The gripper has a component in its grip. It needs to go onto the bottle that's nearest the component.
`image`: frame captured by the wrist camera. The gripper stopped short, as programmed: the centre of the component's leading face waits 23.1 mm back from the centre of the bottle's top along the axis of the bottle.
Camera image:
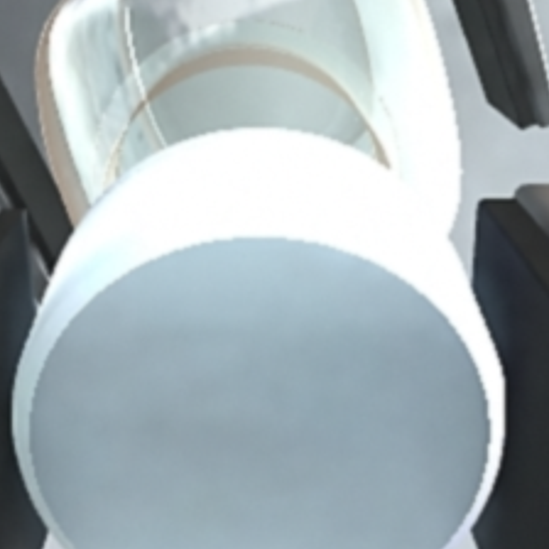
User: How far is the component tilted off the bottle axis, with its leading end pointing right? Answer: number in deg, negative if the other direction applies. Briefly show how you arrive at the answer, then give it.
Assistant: Leading end at [258, 328]
20 mm back along its center line: [258, 448]
If it were straight, that would be at [263, 418]
The difference has a component of 3.9 px left
At about 13.48 px/mm, that's 3.9 / 13.48 = 0.3 mm
Its rear end leans asin(0.3 / 20) = 1° that way, so its leading end points right
=> 1
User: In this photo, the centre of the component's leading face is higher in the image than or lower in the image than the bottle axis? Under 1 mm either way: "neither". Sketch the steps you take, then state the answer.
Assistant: Leading end at [258, 328], bottle at [248, 218]
Gap along the axis ≈ 23.1 mm
Pushed straight on, it lands at [254, 259]
Its miss has a component of 41.4 px down in the image
Scale that way ≈ 8.8 px/mm
Offset = 41.4 / 8.8 = 4.7 mm
=> lower
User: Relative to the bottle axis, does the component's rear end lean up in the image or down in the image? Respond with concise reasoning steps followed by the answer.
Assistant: Leading end at [258, 328]
20 mm back along its center line: [258, 448]
If it were straight, that would be at [263, 418]
The difference has a component of 30.2 px down in the image
At about 12.24 px/mm, that's 30.2 / 12.24 = 2.5 mm
Its rear end leans asin(2.5 / 20) = 7° that way, so its leading end points up in the image
=> down
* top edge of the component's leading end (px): [259, 126]
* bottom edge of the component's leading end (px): [257, 496]
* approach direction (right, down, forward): [-0.01, -0.36, 0.93]
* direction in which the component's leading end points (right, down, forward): [0.01, -0.47, 0.88]
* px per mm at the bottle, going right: 9.1
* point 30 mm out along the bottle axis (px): [252, 302]
